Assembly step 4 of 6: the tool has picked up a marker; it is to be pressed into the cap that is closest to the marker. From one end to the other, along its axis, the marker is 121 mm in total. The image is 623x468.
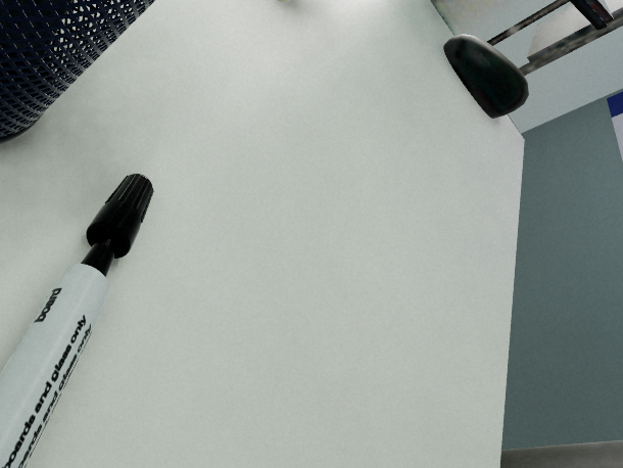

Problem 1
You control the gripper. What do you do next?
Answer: It's lined up and straight, so slide it straight in.
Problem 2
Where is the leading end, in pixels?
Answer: x=109, y=241
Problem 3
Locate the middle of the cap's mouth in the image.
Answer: x=107, y=241
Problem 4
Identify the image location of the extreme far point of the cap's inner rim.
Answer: x=101, y=253
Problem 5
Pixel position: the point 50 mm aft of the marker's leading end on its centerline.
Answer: x=45, y=358
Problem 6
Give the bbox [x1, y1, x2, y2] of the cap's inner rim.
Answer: [89, 225, 126, 256]
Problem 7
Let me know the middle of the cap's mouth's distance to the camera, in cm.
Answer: 18.4 cm
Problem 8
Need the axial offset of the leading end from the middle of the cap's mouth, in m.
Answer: 0.001 m
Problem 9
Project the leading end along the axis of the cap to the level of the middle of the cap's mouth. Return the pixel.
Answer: x=110, y=239
